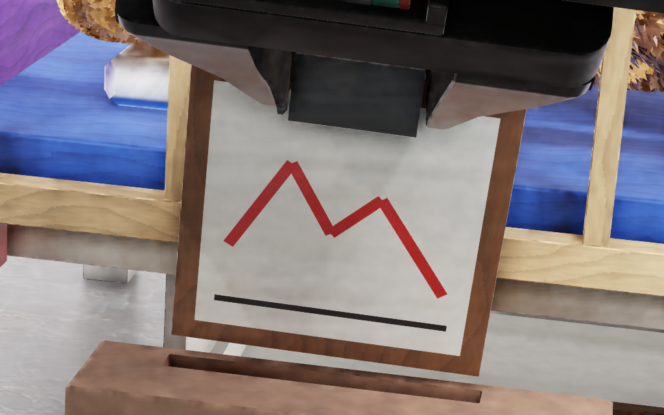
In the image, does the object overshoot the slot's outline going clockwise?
No.
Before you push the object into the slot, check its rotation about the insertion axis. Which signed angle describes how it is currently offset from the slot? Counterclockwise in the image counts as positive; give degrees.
+5.0°
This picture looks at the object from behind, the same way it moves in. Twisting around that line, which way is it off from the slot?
Counterclockwise.
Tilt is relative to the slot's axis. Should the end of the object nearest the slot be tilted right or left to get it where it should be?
right
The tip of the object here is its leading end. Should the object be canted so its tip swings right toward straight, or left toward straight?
Right
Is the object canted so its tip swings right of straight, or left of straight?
Left
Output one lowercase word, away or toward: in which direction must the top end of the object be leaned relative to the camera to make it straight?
away
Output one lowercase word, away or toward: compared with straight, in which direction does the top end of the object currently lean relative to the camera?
toward
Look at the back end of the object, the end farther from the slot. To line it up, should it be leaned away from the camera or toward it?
Away
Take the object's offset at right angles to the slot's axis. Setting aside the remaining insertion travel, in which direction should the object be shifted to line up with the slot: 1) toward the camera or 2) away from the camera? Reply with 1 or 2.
1
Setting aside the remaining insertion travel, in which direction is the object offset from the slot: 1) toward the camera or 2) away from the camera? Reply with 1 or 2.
2
